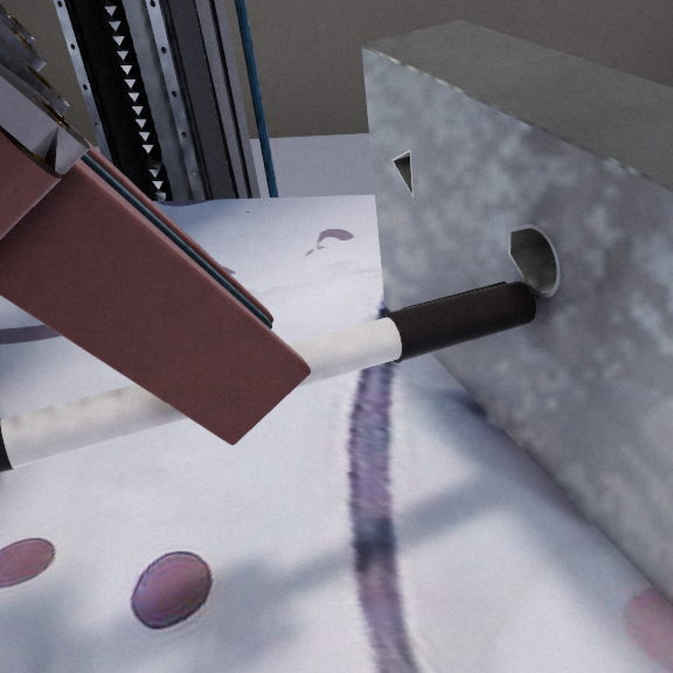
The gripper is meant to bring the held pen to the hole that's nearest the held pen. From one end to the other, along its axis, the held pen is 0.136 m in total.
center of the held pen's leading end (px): (522, 299)
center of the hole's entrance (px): (532, 258)
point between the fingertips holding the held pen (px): (240, 366)
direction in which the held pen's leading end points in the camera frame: [0.92, -0.24, 0.31]
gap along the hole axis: 2.0 mm
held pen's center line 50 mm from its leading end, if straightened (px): (321, 371)
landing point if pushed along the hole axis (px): (529, 296)

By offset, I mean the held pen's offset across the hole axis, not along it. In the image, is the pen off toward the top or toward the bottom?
Bottom

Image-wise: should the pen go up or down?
Up

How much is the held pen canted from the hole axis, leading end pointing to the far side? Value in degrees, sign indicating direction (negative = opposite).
4

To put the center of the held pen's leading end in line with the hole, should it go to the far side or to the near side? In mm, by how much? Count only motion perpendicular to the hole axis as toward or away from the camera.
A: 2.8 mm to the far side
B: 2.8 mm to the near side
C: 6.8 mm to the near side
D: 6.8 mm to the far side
C

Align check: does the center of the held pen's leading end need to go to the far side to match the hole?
no

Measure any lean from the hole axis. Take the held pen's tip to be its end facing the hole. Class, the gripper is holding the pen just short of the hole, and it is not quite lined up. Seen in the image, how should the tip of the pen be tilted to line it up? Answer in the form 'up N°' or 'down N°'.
up 4°

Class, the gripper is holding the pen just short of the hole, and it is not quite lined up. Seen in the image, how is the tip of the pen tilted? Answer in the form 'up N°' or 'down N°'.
down 4°
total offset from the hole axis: 10.4 mm
